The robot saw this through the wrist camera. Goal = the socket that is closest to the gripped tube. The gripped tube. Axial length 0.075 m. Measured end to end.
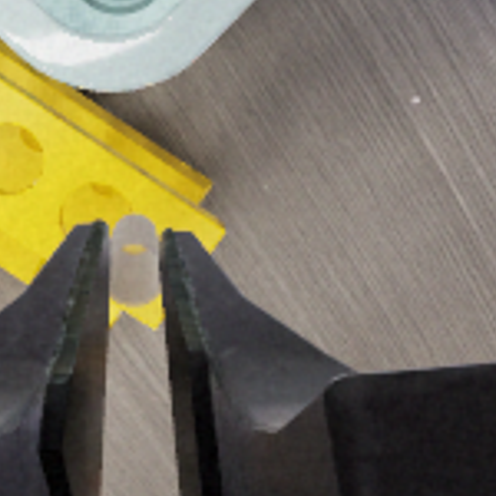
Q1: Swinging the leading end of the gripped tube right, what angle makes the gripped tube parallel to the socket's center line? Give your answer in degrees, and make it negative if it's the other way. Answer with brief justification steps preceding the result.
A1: Leading end at (134, 233)
50 mm back along its center line: (134, 256)
If it were straight, that would be at (131, 287)
The difference has a component of 2.3 px right
At about 4.81 px/mm, that's 2.3 / 4.81 = 0.5 mm
Its back end leans asin(0.5 / 50) = 1° that way, so its leading end points left
Answer: 1

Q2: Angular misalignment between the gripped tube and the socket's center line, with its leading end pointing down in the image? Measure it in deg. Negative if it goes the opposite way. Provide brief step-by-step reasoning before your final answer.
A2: Leading end at (134, 233)
50 mm back along its center line: (134, 256)
If it were straight, that would be at (131, 287)
The difference has a component of 30.4 px up in the image
At about 4.6 px/mm, that's 30.4 / 4.6 = 6.6 mm
Its back end leans asin(6.6 / 50) = 8° that way, so its leading end points down in the image
Answer: 8

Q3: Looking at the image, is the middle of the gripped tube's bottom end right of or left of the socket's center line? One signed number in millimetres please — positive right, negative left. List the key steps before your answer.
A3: Leading end at (134, 233), socket at (95, 219)
Gap along the axis ≈ 25.0 mm
Pushed straight in, it lands at (136, 214)
Its miss has a component of 40.3 px right
Scale that way ≈ 3.35 px/mm
Offset = 40.3 / 3.35 = 12.0 mm
Answer: 12.0

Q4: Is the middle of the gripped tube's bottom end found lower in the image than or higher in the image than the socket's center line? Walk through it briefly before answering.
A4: Leading end at (134, 233), socket at (95, 219)
Gap along the axis ≈ 25.0 mm
Pushed straight in, it lands at (136, 214)
Its miss has a component of 5.0 px up in the image
Scale that way ≈ 3.28 px/mm
Offset = 5.0 / 3.28 = 1.5 mm
Answer: Higher
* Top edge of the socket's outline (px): (95, 183)
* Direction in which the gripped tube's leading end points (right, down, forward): [-0.01, 0.02, 1.00]
